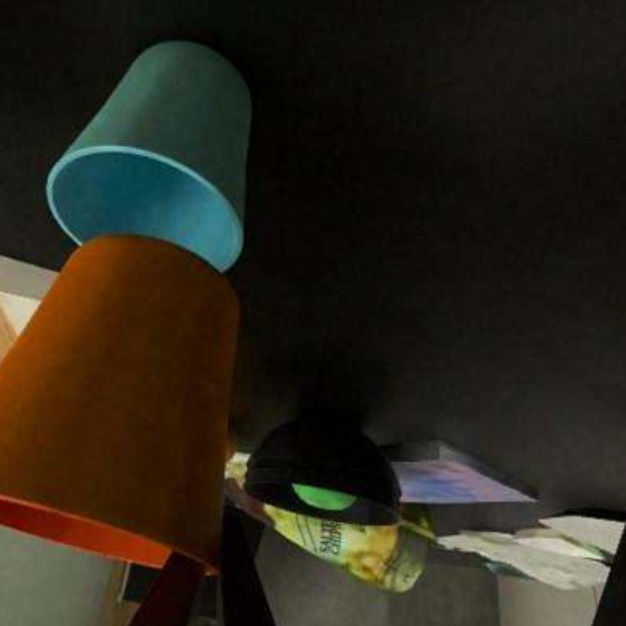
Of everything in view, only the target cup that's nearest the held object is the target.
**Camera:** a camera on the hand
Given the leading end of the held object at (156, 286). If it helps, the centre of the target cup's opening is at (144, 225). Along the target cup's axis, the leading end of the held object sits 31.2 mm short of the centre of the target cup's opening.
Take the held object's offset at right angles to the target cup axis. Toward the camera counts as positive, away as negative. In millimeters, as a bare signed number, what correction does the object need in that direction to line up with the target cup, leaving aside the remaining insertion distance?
-12
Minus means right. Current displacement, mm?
-11 mm
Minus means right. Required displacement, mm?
11 mm
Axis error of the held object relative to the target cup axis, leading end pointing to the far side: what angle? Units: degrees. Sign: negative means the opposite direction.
3.2
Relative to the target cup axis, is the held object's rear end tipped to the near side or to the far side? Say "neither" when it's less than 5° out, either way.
neither
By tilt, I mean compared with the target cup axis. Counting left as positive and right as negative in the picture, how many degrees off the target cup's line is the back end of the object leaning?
1.5°
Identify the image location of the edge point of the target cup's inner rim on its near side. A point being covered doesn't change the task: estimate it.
(163, 162)
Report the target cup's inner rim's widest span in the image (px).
193
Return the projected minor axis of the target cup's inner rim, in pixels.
113
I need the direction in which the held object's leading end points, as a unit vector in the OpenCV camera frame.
[0.22, -0.81, 0.54]
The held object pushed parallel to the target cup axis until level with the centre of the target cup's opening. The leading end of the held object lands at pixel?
(178, 218)
